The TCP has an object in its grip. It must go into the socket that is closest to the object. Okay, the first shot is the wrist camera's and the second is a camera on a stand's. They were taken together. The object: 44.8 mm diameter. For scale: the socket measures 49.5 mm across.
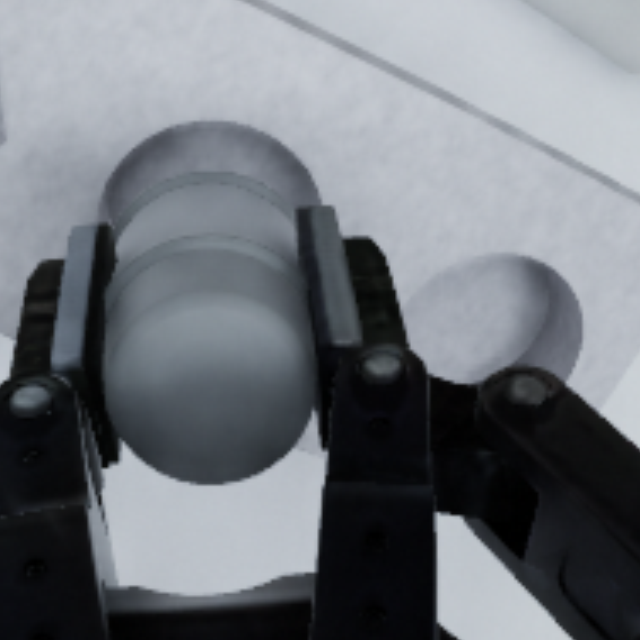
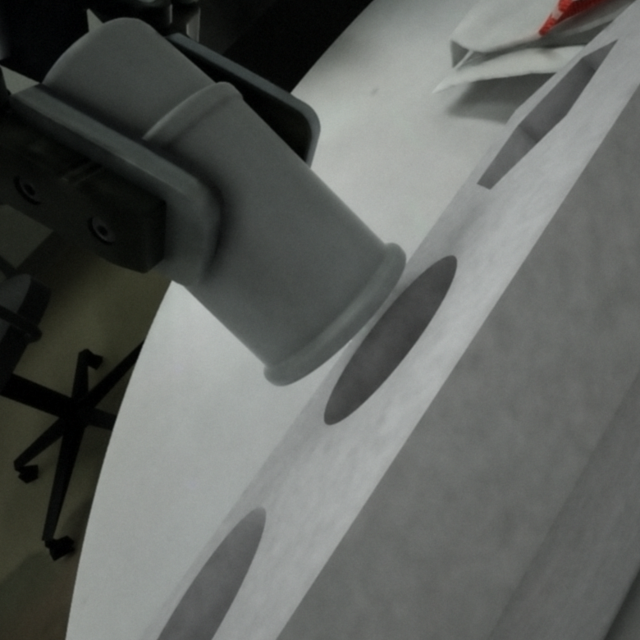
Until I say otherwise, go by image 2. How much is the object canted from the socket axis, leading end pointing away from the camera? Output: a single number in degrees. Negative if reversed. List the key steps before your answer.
If it were straight, the object would be seen about 84° from end-on
It's seen about 76° from end-on
Its tail end leans 84 - 76 = 8° nearer to the camera, so its leading end points further from the camera
Answer: 8
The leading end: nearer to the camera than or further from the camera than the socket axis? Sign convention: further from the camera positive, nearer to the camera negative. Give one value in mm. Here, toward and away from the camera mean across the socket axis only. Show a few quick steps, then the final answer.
Image 2: leading end at [339, 318], socket at [386, 338]
Image 1: leading end at [210, 276], socket at [210, 231]
Let g be the gap along the axis, d the offset away from image 2's camera, and s the offset downward in image 2
s ≈ 3.2 mm
In image 2 it looks 12.0 mm out along the axis: 0.98 g + 0.2 d = 12.0
In image 1 it looks -0.7 mm across the axis (right is positive): -0.65 d + 0.76 s = -0.7
Solving: g = 11.3 mm, d = 4.8 mm
Answer: 4.8
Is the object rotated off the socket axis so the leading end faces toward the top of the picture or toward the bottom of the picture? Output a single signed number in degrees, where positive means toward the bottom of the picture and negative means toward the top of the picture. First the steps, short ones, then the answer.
Leading end at [339, 318]
50 mm back along its center line: [172, 152]
If it were straight, that would be at [159, 181]
The difference has a component of 30.8 px toward the top of the picture
At about 4.67 px/mm, that's 30.8 / 4.67 = 6.6 mm
Its tail end leans asin(6.6 / 50) = 8° that way, so its leading end points toward the bottom of the picture
Answer: 8
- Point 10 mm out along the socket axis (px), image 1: [211, 248]
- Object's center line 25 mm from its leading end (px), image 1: [210, 306]
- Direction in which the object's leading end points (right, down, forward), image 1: [-0.09, -0.13, 0.99]
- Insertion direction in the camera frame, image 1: [-0.10, -0.33, 0.94]
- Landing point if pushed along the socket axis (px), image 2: [375, 346]
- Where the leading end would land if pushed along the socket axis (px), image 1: [208, 255]
